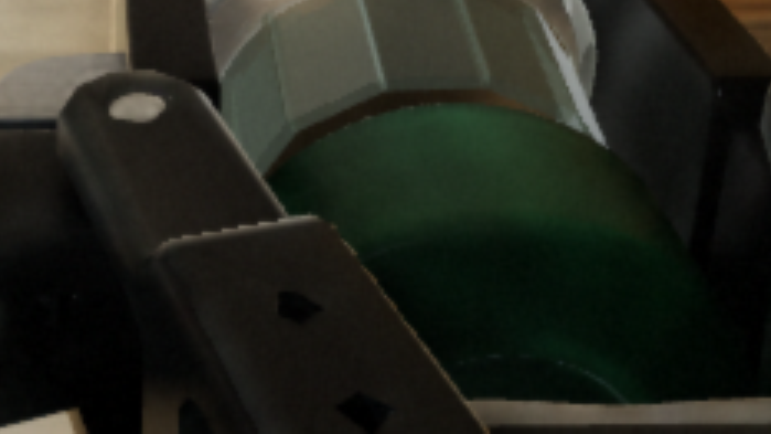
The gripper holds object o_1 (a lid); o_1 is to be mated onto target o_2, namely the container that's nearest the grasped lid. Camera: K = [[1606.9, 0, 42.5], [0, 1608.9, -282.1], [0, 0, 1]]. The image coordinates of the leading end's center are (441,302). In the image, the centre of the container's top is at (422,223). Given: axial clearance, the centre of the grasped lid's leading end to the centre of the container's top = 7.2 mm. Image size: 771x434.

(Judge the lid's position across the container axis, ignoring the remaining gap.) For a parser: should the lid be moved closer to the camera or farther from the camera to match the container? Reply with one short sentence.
It should be moved closer to the camera.
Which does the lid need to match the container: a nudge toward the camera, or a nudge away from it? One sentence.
It needs a nudge toward the camera.
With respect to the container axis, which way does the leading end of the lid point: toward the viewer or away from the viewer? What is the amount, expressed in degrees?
away, 9 degrees
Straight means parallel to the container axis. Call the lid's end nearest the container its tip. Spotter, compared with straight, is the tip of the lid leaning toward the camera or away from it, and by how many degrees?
Away from the camera, 9°
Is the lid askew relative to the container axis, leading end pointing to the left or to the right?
left
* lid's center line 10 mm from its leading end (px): (469,388)
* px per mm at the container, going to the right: 11.5
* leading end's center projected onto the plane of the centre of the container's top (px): (424,238)
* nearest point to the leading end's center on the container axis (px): (440,287)
